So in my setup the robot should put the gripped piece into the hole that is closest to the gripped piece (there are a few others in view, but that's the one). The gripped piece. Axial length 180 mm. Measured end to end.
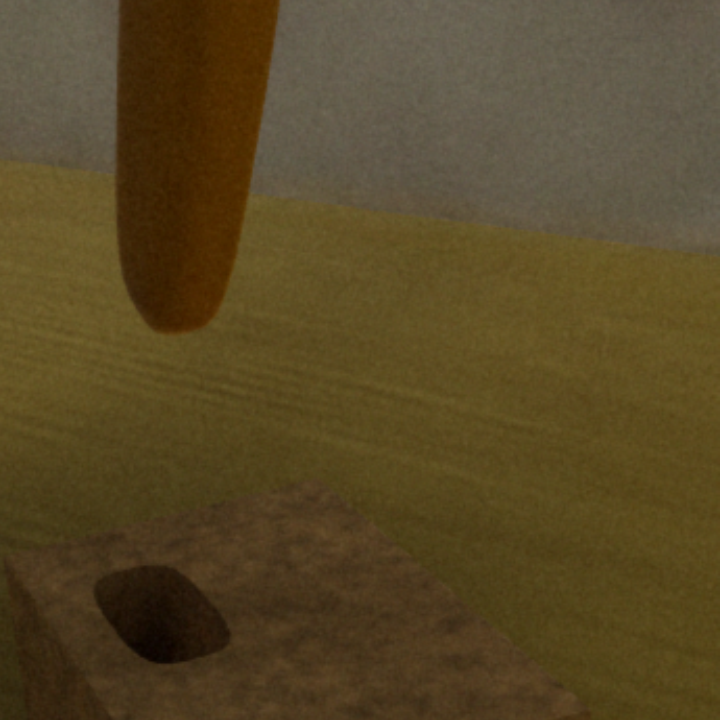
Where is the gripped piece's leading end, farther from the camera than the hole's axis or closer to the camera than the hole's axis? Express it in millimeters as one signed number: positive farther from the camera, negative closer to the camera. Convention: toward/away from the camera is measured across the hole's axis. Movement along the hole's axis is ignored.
-2.5
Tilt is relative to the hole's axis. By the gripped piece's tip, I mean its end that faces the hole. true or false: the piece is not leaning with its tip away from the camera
false
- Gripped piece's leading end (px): (166,323)
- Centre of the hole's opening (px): (159,611)
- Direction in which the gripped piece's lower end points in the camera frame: [-0.05, 0.88, 0.47]
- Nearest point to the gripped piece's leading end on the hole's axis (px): (129,319)
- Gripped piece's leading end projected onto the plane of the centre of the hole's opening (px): (193,620)
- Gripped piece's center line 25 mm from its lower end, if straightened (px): (143,78)
